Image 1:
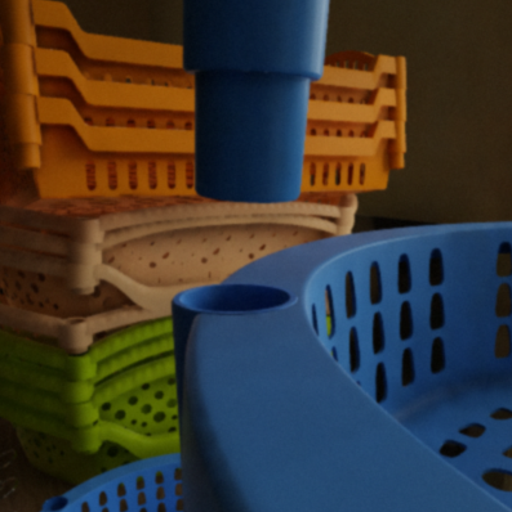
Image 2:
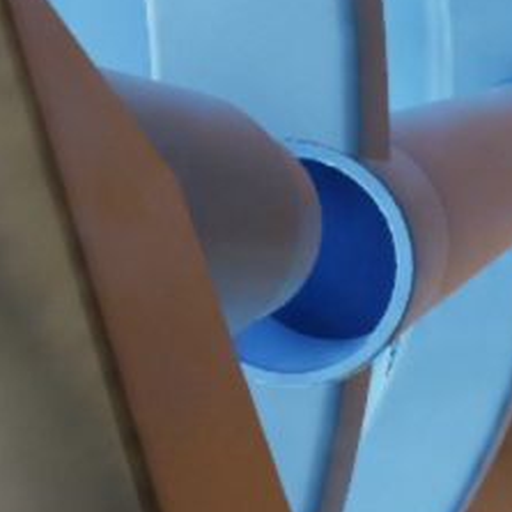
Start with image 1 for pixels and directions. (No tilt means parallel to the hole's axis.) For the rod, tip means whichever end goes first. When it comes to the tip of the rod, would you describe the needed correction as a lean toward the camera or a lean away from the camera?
Toward

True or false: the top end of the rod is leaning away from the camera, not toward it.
False

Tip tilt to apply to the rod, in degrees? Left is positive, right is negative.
-3°

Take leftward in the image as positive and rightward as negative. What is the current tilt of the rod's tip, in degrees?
3°

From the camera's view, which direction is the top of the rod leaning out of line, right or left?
Right

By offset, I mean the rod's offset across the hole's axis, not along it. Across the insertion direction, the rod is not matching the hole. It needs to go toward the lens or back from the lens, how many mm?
Back from the lens, 4.8 mm.

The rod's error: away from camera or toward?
Toward the camera.

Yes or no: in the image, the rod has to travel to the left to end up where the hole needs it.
Yes

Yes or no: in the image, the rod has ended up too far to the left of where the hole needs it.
No

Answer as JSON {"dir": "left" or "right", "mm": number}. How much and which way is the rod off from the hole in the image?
{"dir": "right", "mm": 2.3}
